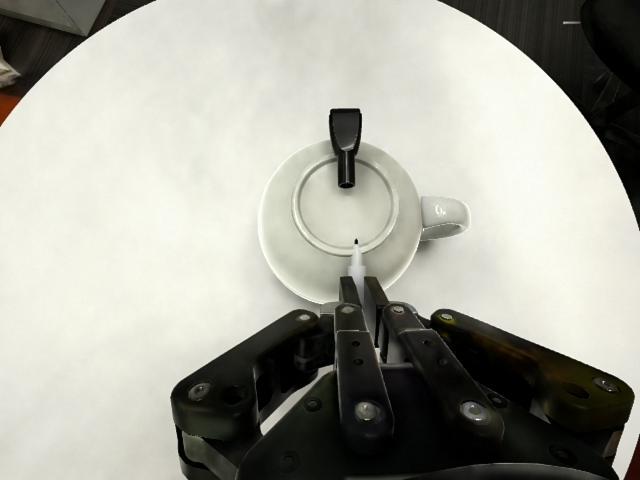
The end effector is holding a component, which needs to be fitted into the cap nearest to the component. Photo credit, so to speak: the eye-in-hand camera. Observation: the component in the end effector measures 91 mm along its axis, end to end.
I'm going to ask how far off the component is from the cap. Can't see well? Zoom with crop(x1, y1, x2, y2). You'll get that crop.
crop(270, 150, 410, 290)
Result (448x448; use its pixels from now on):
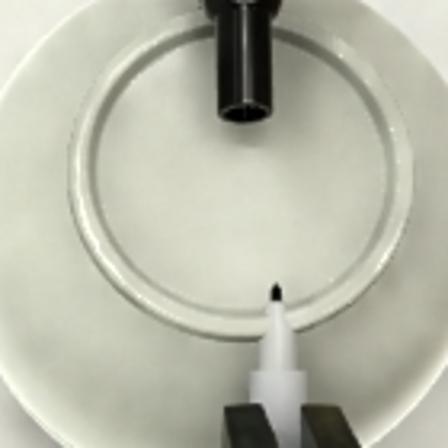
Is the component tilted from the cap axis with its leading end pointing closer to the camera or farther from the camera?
closer
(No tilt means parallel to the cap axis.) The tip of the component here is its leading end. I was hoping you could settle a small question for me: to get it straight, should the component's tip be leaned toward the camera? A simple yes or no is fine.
No
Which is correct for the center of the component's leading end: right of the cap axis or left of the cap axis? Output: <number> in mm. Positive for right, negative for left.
5
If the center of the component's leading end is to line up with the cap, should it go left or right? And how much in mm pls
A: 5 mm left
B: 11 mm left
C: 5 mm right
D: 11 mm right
A
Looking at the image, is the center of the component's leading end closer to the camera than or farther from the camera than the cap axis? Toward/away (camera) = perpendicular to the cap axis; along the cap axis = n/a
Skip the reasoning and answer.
farther
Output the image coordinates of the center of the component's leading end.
[275, 280]
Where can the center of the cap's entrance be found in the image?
[245, 113]
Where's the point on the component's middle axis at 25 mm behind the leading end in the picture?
[278, 421]
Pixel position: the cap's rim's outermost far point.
[245, 121]
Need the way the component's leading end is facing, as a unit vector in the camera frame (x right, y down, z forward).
[0.00, -1.00, 0.10]
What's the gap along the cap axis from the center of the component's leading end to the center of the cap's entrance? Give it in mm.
29 mm
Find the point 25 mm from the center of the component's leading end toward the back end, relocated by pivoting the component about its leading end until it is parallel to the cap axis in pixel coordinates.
[280, 421]
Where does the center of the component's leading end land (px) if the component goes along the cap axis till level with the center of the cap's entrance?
[271, 127]
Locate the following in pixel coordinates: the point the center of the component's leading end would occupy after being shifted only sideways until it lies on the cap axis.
[249, 272]
